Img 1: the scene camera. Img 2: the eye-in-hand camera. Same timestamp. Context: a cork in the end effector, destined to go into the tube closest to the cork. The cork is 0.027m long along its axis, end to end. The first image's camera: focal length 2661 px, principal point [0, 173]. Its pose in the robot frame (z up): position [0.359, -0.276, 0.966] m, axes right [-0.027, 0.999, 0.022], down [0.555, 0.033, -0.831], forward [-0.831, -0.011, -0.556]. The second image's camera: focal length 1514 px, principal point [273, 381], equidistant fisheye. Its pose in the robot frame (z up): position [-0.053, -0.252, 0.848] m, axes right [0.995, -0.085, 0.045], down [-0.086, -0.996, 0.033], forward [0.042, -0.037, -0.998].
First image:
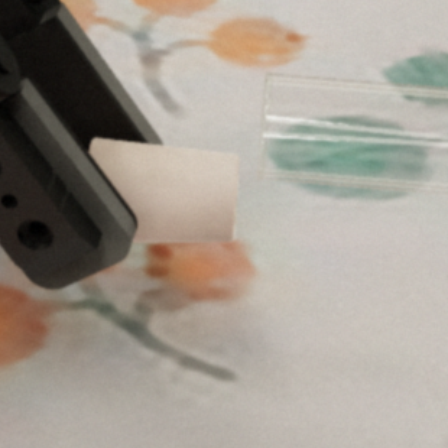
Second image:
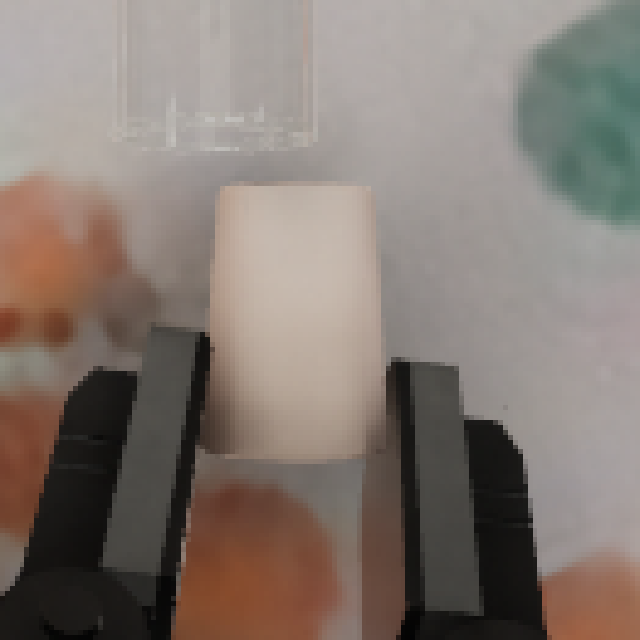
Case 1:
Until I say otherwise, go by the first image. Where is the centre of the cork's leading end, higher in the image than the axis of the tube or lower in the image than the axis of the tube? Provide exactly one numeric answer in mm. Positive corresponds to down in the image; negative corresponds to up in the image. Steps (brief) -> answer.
Leading end at [236, 198], tube at [261, 126]
Gap along the axis ≈ 3.3 mm
Pushed straight in, it lands at [255, 199]
Its miss has a component of 74.0 px down in the image
Scale that way ≈ 5.49 px/mm
Offset = 74.0 / 5.49 = 13.5 mm
So: 13.5
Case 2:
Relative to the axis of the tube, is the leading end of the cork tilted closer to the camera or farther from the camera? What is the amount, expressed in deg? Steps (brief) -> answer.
If it were straight, the cork would be seen about 90° from end-on
It's seen about 91° from end-on
Its back end leans 91 - 90 = 1° farther from the camera, so its leading end points closer to the camera
So: Closer, 1°
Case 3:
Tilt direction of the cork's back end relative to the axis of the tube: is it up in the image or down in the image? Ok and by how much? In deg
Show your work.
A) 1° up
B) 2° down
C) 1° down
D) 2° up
Leading end at [236, 198]
20 mm back along its center line: [127, 192]
If it were straight, that would be at [127, 189]
The difference has a component of 3.4 px down in the image
At about 5.47 px/mm, that's 3.4 / 5.47 = 0.6 mm
Its back end leans asin(0.6 / 20) = 2° that way, so its leading end points up in the image
So: B
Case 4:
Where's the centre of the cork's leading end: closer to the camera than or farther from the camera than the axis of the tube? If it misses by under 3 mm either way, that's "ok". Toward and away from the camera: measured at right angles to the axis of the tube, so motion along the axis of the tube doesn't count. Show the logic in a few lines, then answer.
The first image: leading end at [236, 198], tube at [261, 126]
The second image: leading end at [296, 186], tube at [214, 140]
Let g be the gap along the axis, d the offset away from the first image's camera, and s the offset downward in the first image
s ≈ 13.5 mm
In the first image it looks 3.3 mm out along the axis: 1.0 g + 0.01 d = 3.3
In the second image it looks 8.4 mm across the axis (right is positive): -0.84 d + 0.54 s = 8.4
Solving: g = 3.3 mm, d = -1.3 mm
So: ok
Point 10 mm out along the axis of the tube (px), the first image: [206, 121]
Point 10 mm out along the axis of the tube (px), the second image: [213, 245]
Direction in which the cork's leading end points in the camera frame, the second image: [0.01, -1.00, -0.07]
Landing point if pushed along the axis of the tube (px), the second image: [296, 154]
